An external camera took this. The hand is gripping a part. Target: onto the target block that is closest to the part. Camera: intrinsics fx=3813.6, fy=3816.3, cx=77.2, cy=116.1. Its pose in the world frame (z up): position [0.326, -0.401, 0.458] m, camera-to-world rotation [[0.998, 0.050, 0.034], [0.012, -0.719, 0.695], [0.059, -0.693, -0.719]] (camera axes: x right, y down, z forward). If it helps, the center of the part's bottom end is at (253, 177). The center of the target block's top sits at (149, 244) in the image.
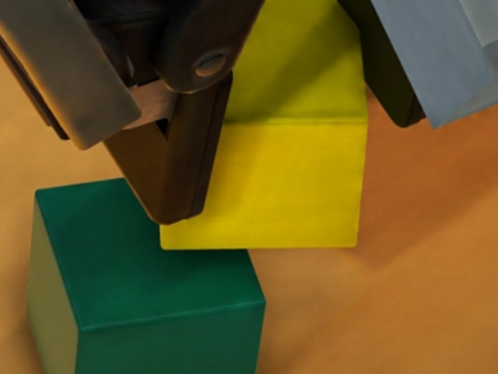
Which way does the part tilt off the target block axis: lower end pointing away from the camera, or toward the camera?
away
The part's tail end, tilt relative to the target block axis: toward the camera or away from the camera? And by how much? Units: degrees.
toward, 2.0°
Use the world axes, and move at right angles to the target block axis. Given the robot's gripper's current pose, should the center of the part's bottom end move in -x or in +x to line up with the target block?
-x
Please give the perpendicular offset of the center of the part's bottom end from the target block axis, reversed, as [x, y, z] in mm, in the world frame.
[-15.3, -7.7, 0.0]
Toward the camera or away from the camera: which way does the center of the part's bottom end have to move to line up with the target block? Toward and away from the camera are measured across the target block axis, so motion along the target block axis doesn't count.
toward
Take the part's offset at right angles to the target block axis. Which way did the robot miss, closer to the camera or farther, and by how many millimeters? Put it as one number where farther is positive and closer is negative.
+9.1 mm
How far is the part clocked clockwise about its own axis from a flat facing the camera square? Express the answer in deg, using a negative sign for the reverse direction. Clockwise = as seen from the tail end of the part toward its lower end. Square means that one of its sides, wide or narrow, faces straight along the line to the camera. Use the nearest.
-5.8
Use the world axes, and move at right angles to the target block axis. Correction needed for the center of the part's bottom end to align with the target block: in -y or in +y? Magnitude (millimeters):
-y, 7.7 mm
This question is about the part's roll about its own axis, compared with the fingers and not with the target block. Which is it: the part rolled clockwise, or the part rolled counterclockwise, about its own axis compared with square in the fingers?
clockwise
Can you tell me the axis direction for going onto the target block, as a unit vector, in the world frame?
[0.00, 0.00, -1.00]
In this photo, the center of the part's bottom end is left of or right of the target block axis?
right
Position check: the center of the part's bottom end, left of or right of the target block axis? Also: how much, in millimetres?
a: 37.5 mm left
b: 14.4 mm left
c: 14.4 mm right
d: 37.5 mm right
c
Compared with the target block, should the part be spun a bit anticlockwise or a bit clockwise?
anticlockwise
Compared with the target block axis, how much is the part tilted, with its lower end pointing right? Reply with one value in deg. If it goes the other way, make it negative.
2.8
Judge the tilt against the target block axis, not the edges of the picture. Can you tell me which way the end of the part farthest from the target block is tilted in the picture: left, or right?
Left
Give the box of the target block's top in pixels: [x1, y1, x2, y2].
[32, 161, 269, 331]
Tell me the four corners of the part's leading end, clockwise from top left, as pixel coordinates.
(153, 108), (342, 105), (356, 249), (160, 251)
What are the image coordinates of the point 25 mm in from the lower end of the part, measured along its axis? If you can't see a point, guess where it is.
(260, 64)
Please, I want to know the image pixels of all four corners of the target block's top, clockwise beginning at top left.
(32, 187), (217, 161), (269, 302), (78, 331)
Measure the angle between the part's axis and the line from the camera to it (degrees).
41.5°
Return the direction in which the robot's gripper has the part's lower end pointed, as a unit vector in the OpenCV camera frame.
[-0.01, 0.67, 0.74]
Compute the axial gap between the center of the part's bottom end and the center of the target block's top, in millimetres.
7.8 mm
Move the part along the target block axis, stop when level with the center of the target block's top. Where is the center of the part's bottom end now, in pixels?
(248, 212)
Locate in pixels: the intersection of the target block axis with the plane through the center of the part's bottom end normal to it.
(153, 209)
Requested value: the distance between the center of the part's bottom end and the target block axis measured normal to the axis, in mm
17.1 mm
